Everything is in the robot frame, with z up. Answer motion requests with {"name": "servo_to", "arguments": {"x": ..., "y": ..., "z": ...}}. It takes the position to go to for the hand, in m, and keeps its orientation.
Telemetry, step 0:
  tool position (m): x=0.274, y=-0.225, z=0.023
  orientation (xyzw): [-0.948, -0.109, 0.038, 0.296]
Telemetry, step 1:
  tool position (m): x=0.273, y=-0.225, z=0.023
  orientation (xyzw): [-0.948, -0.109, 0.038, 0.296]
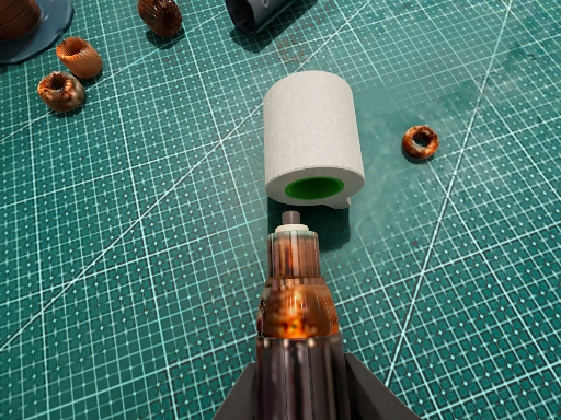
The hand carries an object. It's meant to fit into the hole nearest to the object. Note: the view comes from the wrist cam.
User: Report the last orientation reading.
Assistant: [-0.948, -0.109, 0.038, 0.296]
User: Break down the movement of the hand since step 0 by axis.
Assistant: x=-0.001, y=0.000, z=0.000
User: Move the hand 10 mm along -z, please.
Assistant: {"name": "servo_to", "arguments": {"x": 0.273, "y": -0.225, "z": 0.013}}
